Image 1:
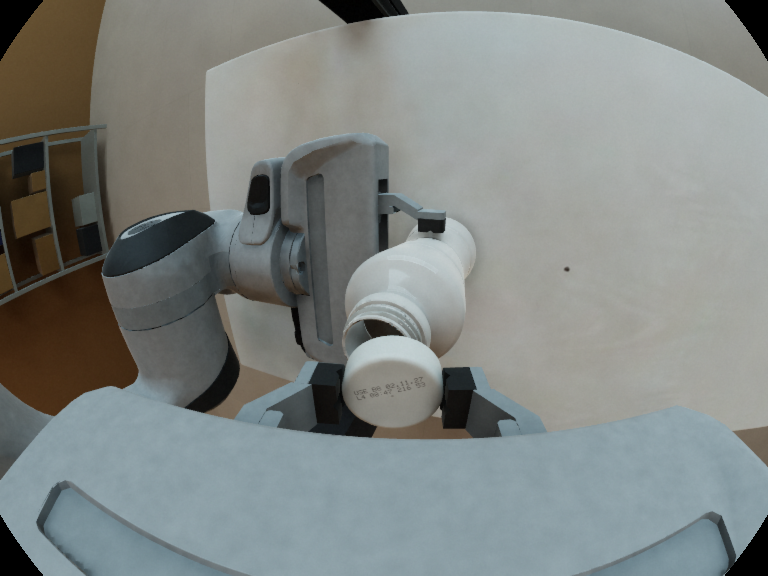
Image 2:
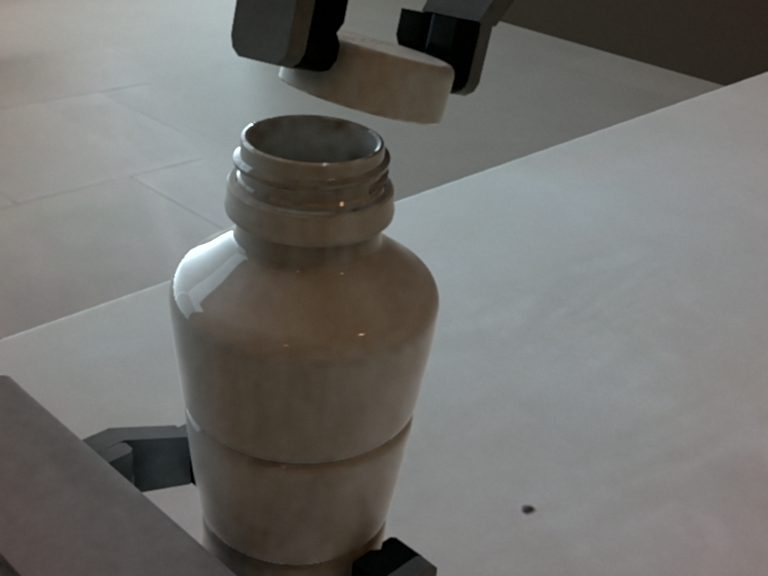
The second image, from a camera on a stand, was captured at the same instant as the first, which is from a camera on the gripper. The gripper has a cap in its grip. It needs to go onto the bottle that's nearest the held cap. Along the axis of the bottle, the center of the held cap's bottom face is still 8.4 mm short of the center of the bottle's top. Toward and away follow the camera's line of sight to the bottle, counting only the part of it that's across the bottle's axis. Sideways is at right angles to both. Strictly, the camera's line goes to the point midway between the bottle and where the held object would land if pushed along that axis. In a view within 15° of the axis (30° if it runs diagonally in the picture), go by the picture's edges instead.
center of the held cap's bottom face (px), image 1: (393, 375)
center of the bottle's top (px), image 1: (376, 351)
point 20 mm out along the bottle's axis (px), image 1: (358, 378)
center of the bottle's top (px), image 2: (313, 137)
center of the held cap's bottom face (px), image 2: (360, 99)
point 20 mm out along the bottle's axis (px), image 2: (317, 51)
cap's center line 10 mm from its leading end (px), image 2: (372, 56)
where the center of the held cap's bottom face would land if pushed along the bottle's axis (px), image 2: (358, 134)
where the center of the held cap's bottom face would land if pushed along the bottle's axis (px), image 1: (399, 363)
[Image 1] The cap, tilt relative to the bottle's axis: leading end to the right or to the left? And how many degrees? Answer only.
left, 14.3 deg
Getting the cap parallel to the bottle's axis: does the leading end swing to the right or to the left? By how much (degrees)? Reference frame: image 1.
right, 14.3 deg
